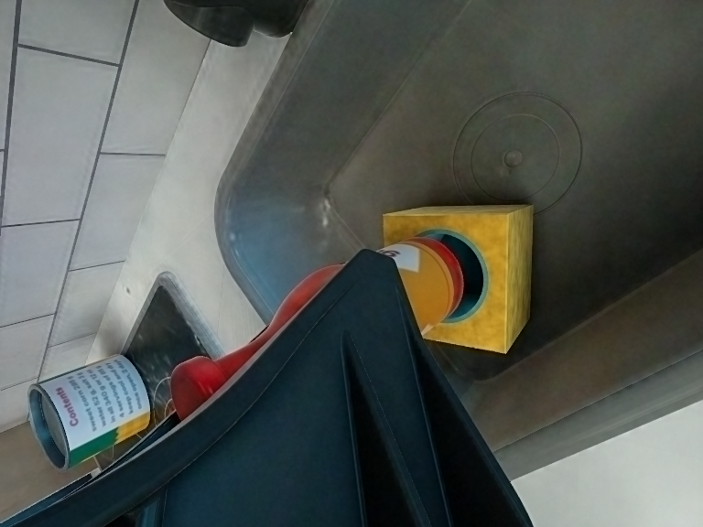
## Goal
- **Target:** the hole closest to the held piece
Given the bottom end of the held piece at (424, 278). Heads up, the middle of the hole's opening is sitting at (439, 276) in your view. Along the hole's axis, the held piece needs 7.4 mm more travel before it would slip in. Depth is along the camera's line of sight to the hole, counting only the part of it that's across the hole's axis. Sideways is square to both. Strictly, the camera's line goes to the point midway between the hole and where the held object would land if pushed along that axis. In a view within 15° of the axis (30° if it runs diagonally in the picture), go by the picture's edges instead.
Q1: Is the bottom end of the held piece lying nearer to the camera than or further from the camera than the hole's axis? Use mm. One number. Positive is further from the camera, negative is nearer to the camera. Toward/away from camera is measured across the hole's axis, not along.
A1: +2
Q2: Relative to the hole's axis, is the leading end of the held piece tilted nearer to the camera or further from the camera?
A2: nearer
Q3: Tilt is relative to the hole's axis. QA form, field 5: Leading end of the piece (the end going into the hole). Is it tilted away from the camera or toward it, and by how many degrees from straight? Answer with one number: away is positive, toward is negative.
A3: -5°
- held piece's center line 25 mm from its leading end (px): (390, 296)
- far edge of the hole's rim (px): (406, 294)
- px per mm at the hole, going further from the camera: 2.2
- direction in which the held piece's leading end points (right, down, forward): [0.62, -0.23, 0.75]
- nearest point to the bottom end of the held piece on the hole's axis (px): (432, 281)
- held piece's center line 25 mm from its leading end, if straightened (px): (394, 294)
